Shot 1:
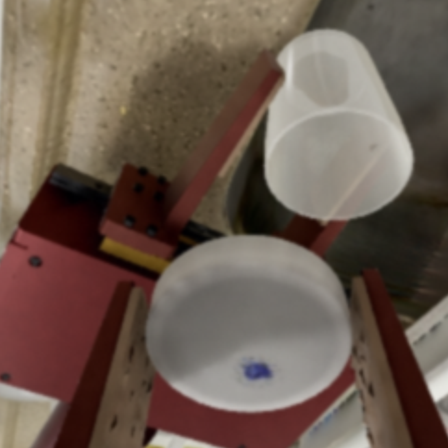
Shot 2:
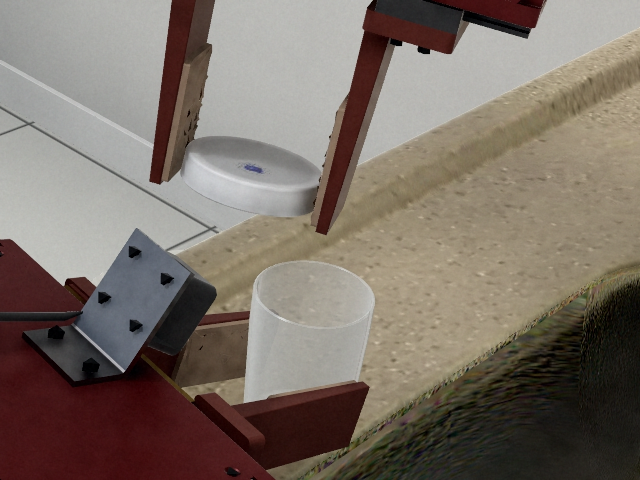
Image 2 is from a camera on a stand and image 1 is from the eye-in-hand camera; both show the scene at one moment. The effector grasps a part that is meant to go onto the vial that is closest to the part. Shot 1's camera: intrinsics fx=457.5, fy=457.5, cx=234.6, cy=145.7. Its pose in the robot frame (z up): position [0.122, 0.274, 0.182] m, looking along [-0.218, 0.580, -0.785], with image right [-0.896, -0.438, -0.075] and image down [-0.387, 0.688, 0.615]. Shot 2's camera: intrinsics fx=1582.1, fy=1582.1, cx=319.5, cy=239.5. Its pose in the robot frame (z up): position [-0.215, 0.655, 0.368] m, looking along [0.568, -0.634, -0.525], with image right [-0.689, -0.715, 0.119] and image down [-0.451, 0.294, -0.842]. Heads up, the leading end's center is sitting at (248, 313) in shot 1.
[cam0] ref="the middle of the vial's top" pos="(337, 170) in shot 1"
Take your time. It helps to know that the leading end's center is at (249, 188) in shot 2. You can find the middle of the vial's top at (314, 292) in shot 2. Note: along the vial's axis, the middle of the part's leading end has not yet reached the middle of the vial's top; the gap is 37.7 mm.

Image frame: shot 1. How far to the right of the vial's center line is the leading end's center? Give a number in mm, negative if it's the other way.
-23

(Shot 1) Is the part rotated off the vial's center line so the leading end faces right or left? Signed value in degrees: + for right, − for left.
-4

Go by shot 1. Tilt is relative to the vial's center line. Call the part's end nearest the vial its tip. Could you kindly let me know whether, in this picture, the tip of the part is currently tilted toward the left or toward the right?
The tip is tilted toward the left.

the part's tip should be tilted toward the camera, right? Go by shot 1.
yes

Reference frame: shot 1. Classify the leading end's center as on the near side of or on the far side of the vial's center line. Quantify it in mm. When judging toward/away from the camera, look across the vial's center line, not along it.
9 mm to the far side

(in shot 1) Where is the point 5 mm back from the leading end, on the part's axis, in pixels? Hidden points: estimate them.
(248, 330)

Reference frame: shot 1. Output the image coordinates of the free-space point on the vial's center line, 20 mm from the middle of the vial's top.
(346, 225)

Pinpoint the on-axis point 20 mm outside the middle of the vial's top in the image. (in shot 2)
(321, 240)

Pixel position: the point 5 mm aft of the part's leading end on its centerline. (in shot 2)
(253, 173)

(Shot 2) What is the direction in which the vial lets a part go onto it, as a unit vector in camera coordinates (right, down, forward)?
[-0.12, 0.84, 0.53]

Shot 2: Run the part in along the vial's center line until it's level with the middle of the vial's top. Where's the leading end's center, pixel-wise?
(238, 289)

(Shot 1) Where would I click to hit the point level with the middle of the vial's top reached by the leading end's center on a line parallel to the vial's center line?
(255, 195)

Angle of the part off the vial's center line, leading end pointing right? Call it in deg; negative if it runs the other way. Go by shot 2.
-7

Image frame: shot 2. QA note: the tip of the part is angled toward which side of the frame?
Left
